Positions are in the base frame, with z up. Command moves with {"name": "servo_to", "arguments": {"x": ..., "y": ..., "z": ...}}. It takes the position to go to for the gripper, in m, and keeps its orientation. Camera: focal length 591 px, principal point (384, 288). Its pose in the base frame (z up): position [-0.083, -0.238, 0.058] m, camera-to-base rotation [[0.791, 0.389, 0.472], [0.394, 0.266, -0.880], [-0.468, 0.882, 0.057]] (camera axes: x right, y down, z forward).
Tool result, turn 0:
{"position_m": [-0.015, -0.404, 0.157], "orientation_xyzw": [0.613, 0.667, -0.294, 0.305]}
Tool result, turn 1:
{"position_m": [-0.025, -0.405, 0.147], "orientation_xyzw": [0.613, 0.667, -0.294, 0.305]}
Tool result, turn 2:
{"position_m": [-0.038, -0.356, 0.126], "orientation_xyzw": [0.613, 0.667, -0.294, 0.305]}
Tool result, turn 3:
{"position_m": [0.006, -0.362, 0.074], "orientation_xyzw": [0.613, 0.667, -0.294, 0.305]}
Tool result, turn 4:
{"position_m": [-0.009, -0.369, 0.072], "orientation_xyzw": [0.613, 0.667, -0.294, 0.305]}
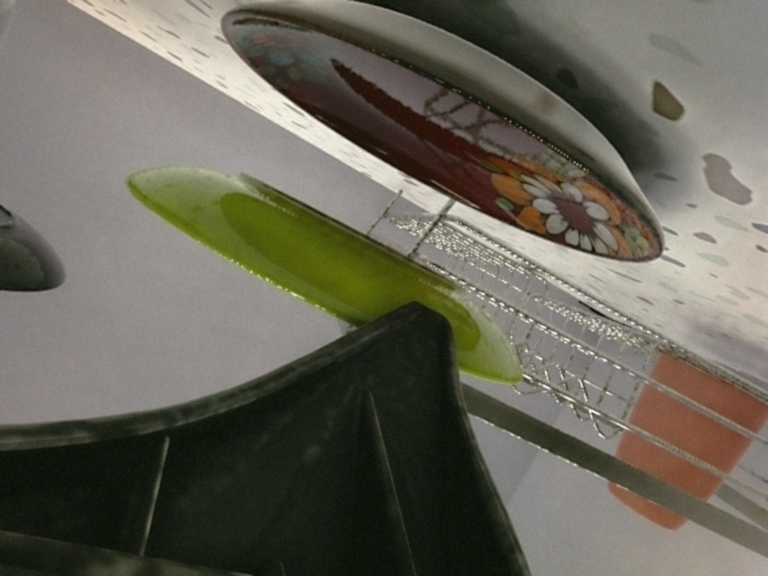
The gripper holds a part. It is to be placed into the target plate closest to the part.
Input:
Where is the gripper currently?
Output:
[-0.009, -0.369, 0.072]

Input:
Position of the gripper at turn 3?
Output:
[0.006, -0.362, 0.074]

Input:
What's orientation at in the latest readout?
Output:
[0.613, 0.667, -0.294, 0.305]

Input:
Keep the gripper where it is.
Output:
{"name": "servo_to", "arguments": {"x": -0.009, "y": -0.369, "z": 0.072}}
